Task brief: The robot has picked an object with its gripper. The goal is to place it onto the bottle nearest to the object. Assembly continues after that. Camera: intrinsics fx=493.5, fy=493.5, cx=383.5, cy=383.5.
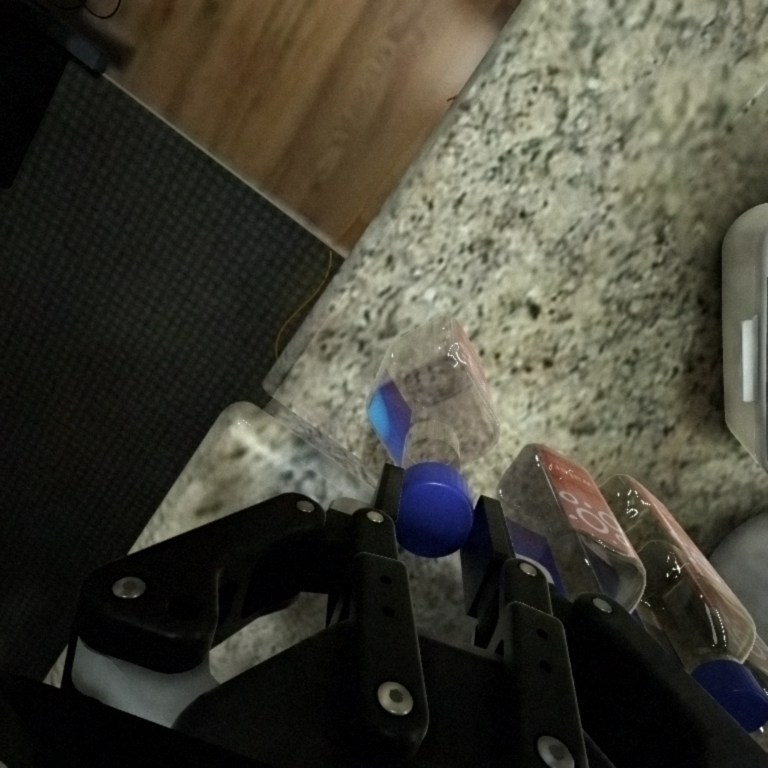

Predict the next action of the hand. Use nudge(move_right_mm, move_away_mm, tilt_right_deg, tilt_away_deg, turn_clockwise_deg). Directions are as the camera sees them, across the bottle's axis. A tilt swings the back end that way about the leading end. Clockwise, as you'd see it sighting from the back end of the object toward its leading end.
nudge(-0.6, 0.3, -1, 7, 0)
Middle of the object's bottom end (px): [430, 500]
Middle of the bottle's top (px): [430, 465]
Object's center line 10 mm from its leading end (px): [430, 512]
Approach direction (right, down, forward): [0.11, -0.31, 0.94]
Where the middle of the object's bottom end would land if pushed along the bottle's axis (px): [432, 464]
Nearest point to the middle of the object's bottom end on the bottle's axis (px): [429, 500]
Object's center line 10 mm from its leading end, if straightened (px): [430, 515]
